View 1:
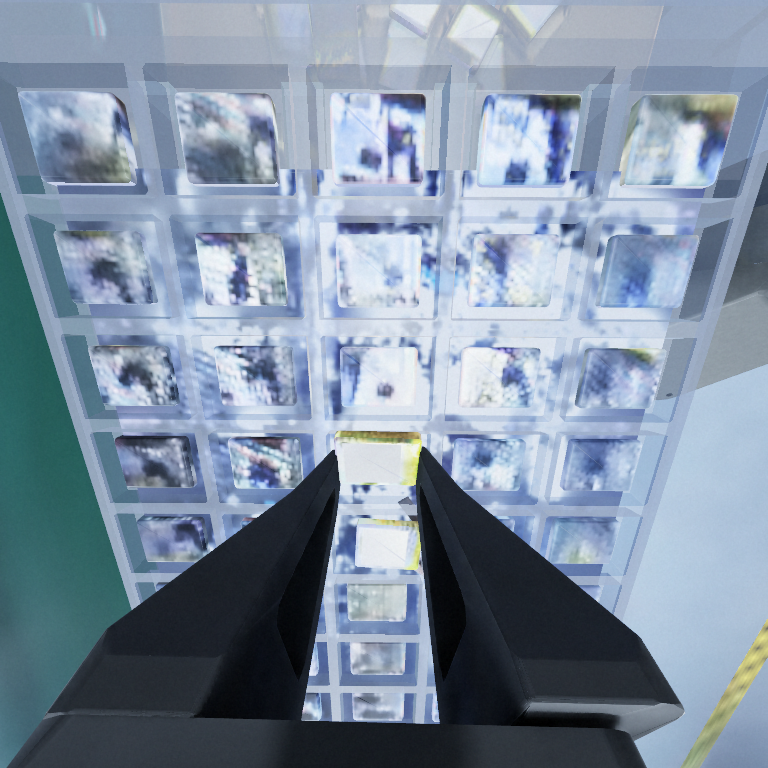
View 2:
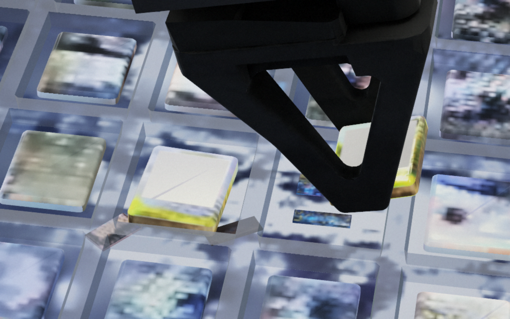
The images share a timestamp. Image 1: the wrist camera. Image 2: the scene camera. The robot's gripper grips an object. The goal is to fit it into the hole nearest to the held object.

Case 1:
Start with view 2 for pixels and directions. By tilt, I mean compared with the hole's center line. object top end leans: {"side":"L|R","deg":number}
{"side":"L","deg":17.7}
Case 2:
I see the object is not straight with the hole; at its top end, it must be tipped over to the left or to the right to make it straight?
It must be tipped to the right.
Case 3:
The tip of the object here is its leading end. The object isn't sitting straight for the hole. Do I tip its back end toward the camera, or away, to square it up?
Toward
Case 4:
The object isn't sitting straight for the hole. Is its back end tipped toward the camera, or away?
Away
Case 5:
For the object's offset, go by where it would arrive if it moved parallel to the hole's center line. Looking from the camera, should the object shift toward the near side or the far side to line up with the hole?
Far side
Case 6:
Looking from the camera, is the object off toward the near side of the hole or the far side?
Near side
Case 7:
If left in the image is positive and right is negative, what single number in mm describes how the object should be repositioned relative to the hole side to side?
+14.6 mm
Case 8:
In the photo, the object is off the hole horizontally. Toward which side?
The right side
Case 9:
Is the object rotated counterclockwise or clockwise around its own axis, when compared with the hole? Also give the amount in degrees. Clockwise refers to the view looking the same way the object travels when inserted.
Clockwise, 0.5°
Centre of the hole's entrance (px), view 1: (378, 470)
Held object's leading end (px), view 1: (378, 454)
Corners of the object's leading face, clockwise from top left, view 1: (335, 428), (421, 430), (416, 476), (340, 474)
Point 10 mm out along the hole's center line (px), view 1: (377, 483)
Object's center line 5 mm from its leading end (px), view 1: (377, 463)
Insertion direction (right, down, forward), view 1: [0.00, -0.26, 0.97]
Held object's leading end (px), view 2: (380, 167)
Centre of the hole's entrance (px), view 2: (329, 190)
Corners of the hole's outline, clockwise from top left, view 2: (279, 135), (398, 147), (382, 250), (256, 236)
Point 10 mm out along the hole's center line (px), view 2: (330, 164)
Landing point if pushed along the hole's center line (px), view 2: (378, 196)
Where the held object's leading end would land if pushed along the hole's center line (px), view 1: (378, 441)
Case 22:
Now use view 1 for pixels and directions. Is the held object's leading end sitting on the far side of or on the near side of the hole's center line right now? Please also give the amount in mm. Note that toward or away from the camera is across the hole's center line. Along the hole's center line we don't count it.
Near side, 14.7 mm
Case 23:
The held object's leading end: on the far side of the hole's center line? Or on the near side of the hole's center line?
Near side
